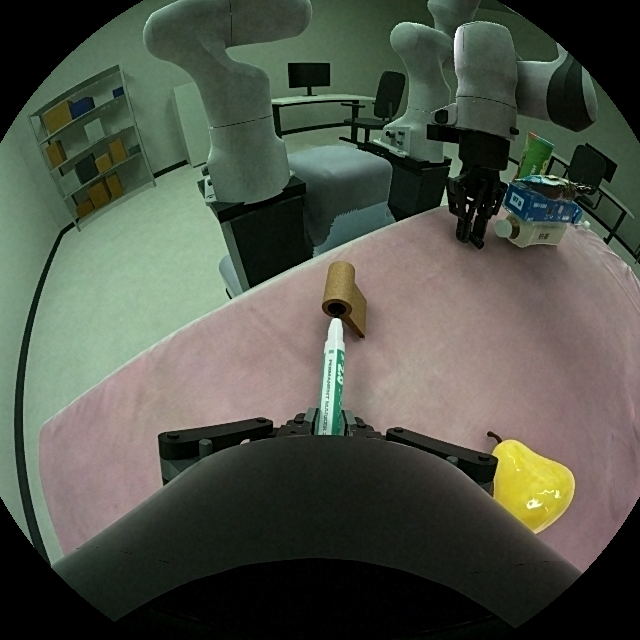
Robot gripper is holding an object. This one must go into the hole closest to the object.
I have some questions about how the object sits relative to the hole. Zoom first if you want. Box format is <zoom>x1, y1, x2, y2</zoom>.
<zoom>280, 270, 380, 370</zoom>
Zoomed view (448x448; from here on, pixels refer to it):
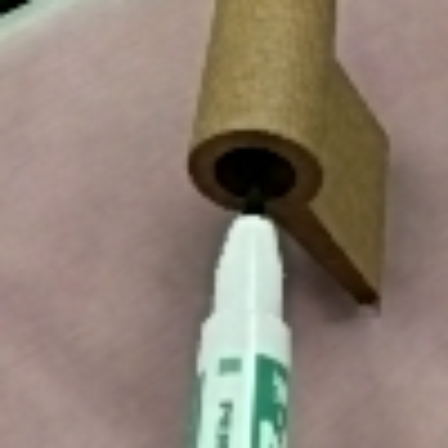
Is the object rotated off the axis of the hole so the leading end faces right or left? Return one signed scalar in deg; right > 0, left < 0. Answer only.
-3
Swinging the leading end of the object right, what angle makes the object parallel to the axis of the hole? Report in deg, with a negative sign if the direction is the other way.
3
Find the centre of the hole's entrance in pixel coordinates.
(254, 174)
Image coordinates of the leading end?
(254, 189)
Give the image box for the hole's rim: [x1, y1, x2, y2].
[213, 147, 297, 200]
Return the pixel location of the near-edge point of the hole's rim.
(258, 147)
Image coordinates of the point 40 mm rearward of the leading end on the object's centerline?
(242, 376)
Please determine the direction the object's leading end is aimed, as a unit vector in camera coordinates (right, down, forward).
[0.09, -0.81, 0.58]
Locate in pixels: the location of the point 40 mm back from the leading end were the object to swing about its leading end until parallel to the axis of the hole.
(229, 374)
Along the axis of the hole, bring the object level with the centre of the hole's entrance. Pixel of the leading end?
(256, 179)
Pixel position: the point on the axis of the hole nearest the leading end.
(253, 184)
